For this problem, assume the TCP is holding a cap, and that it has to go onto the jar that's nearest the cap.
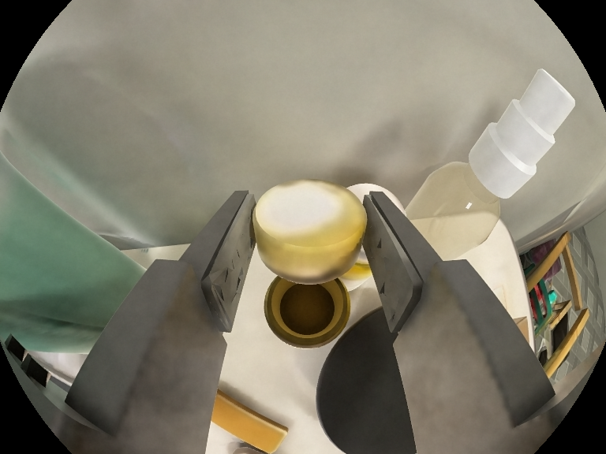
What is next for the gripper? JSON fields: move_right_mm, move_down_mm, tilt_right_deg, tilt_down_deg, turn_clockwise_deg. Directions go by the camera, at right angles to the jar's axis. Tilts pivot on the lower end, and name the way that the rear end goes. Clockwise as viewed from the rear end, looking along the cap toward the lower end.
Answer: {"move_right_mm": -0.6, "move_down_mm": 17.5, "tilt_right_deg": -1, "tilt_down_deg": 22, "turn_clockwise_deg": 0}

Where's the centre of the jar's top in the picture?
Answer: [307, 302]

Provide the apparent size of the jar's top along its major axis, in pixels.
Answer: 81 px

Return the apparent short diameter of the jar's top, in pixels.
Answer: 77 px

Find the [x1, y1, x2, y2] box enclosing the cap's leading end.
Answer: [258, 211, 359, 286]

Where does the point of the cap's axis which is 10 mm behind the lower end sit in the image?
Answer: [309, 218]

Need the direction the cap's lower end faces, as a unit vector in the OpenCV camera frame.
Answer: [0.00, 0.73, 0.68]

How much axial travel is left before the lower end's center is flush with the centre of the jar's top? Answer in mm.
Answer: Unclear when looking along the axis: about 1 to 12 mm. A look from the side would help.

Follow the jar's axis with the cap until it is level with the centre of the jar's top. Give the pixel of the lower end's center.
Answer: [308, 251]

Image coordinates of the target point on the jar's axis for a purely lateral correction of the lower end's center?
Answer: [307, 299]
